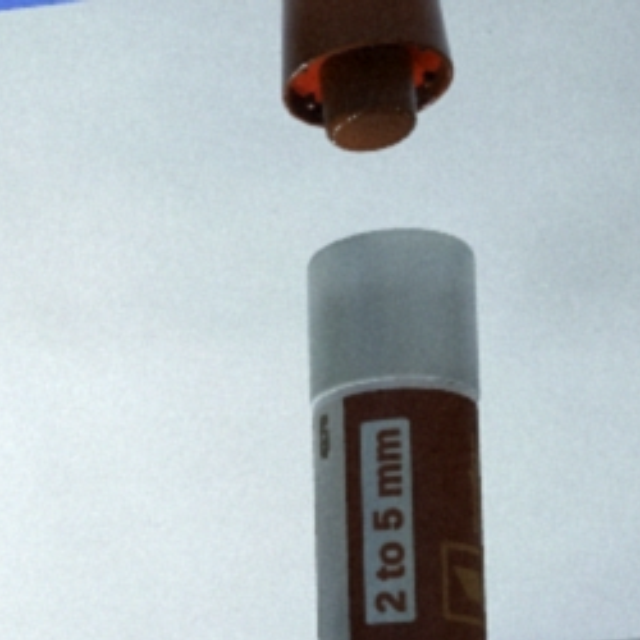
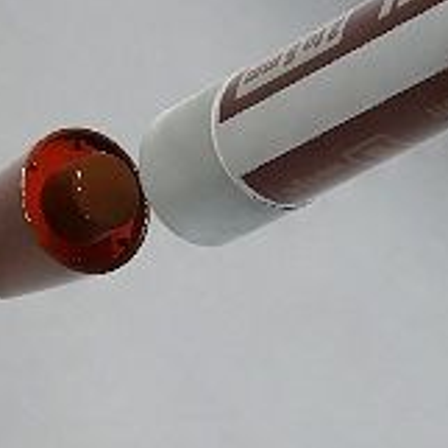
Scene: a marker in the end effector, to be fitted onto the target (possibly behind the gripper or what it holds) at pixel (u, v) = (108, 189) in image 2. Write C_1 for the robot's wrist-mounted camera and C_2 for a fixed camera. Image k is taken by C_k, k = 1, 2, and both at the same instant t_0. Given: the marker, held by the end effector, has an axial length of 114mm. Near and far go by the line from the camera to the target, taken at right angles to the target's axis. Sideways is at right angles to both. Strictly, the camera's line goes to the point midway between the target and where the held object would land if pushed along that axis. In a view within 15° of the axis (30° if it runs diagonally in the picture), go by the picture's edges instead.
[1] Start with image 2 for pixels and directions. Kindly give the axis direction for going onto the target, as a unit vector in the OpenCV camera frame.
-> [-0.54, 0.18, 0.82]

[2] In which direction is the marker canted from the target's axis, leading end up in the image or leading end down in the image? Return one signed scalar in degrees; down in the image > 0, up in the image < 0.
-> 2

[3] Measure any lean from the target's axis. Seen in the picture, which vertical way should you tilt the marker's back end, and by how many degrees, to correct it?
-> Down, 2°

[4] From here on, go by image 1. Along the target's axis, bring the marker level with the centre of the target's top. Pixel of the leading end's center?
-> [375, 116]

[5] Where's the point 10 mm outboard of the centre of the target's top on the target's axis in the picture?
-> [380, 218]

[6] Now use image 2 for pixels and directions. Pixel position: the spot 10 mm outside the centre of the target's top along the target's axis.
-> [149, 168]

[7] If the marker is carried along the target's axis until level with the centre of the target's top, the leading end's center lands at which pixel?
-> [126, 211]

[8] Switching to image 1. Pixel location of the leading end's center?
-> [389, 262]

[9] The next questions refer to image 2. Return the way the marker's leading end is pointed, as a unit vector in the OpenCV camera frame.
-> [-0.57, 0.23, 0.79]

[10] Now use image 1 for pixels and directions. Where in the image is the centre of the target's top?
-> [371, 133]

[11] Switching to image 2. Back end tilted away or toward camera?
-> away

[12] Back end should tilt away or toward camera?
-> toward

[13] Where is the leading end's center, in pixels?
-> [197, 177]

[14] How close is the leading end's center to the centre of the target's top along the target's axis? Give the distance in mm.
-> 16.7 mm

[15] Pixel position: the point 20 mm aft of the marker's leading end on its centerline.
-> [293, 126]

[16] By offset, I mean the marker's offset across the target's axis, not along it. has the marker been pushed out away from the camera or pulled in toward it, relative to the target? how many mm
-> pushed out away from the camera, 1.1 mm

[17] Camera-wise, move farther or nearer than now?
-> Nearer
